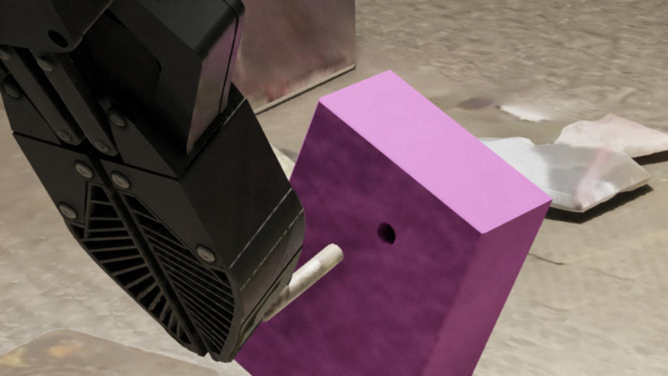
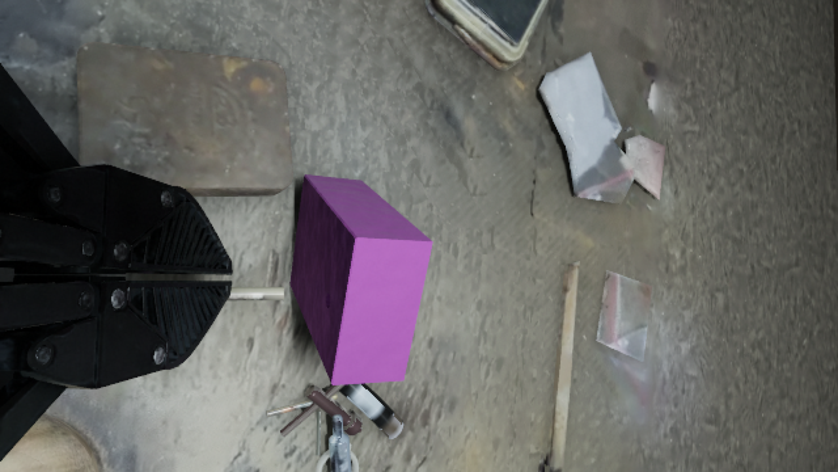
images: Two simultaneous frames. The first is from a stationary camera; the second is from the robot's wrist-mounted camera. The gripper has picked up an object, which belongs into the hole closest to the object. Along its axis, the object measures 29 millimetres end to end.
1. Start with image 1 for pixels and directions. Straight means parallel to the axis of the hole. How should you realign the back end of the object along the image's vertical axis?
Tilt it up
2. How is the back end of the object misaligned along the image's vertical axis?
Tilted down
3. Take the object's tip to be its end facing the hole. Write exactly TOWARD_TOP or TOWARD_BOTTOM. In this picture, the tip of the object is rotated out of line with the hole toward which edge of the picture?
TOWARD_TOP
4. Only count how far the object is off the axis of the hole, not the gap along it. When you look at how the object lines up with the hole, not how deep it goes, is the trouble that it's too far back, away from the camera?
Yes
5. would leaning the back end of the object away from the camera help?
no
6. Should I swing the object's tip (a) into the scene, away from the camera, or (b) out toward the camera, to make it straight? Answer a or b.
a
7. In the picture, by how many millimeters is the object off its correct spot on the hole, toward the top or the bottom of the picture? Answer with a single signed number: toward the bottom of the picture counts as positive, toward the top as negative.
-1.3 mm
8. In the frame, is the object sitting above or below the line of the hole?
Above
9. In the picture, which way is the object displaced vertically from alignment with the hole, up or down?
Up
